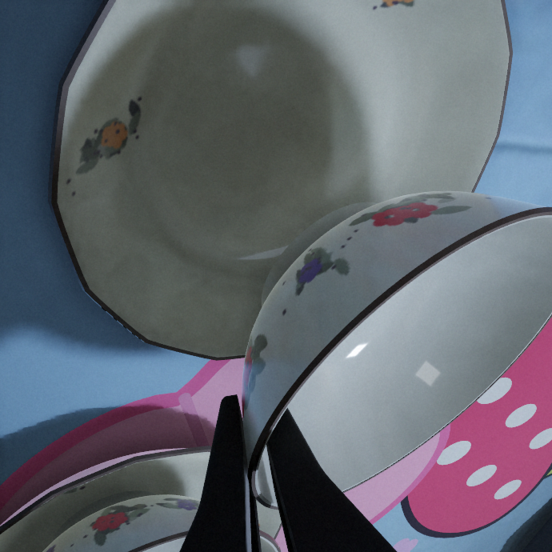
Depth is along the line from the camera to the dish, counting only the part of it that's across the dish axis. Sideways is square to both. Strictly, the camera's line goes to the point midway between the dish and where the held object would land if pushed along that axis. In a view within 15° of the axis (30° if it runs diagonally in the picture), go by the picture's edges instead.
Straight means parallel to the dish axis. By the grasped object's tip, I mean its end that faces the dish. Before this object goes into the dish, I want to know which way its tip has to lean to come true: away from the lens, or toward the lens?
Away from the lens
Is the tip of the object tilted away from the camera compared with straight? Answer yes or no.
no
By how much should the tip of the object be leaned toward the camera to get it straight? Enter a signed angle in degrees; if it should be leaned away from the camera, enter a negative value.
-11°
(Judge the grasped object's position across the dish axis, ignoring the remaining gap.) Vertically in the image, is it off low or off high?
Low
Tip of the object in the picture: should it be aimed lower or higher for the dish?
lower
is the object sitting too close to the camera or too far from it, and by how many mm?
too far from the camera, 21 mm
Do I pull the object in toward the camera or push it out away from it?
Pull it in toward the camera, 21 mm.
